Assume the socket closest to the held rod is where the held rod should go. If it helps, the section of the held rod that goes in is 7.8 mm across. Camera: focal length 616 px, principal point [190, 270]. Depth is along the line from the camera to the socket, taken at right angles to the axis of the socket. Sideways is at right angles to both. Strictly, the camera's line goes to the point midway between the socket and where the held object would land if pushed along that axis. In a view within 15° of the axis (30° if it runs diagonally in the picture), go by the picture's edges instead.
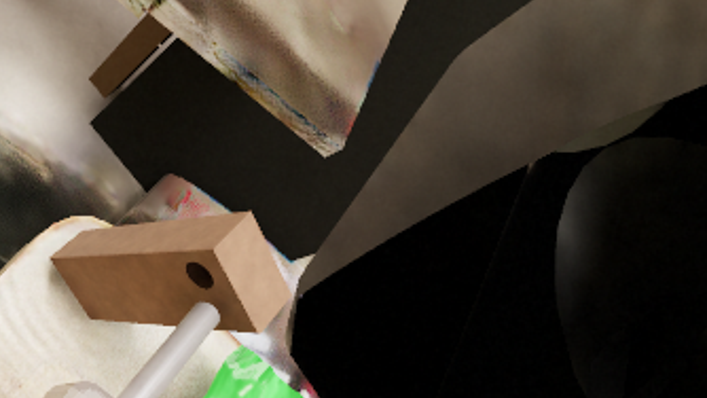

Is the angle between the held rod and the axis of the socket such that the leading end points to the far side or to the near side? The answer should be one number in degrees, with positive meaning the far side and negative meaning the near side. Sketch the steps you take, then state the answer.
Leading end at [209, 310]
20 mm back along its center line: [167, 361]
If it were straight, that would be at [162, 361]
The difference has a component of 3.0 px to the near side
At about 1.73 px/mm, that's 3.0 / 1.73 = 1.7 mm
Its tail end leans asin(1.7 / 20) = 5° that way, so its leading end points to the far side
Answer: 5
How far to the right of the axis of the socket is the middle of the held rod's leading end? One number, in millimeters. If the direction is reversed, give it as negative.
8.3
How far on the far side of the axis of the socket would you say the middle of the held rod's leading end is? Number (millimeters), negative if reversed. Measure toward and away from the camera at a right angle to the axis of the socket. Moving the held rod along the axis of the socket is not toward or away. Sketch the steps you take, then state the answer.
Leading end at [209, 310], socket at [199, 275]
Gap along the axis ≈ 4.4 mm
Pushed straight in, it lands at [218, 300]
Its miss has a component of 5.0 px to the far side
Scale that way ≈ 2.02 px/mm
Offset = 5.0 / 2.02 = 2.5 mm
Answer: 2.5
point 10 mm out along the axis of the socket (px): [176, 299]
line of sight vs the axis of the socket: 57 degrees
